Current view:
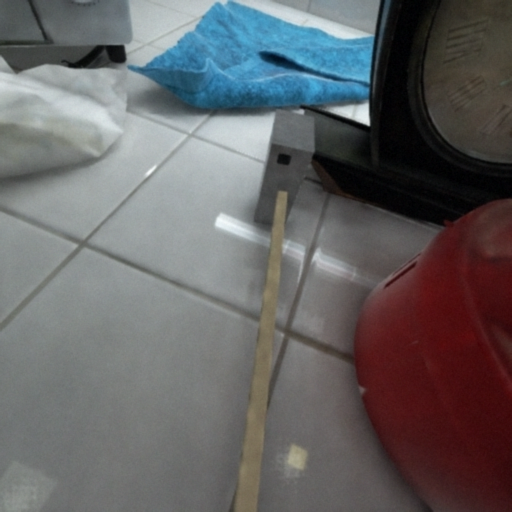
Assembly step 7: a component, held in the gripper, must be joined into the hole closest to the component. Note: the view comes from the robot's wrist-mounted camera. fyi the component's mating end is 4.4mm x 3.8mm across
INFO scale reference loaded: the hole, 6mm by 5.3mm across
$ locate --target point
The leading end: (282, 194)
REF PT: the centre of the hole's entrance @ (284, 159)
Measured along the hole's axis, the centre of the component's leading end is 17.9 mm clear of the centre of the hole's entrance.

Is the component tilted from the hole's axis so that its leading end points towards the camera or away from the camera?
Away
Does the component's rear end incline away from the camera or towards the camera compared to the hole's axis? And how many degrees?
Towards, 2 degrees
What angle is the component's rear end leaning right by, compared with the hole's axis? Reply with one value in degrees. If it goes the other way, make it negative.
-1
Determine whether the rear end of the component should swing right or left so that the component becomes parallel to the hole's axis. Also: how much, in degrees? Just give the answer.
Right, 1 degree
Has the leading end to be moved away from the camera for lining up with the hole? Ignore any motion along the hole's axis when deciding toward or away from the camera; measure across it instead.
No
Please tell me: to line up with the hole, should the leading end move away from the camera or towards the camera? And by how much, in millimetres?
Towards, 4.6 mm
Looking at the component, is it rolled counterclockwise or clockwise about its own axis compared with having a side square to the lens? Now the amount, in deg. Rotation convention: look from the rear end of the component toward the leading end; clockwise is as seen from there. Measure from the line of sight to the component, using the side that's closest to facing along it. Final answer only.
Clockwise, 2 degrees
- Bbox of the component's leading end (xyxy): [276, 190, 287, 198]
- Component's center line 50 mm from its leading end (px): (269, 301)
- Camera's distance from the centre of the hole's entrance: 12.2 cm
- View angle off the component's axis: 41 degrees
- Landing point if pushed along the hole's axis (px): (284, 168)
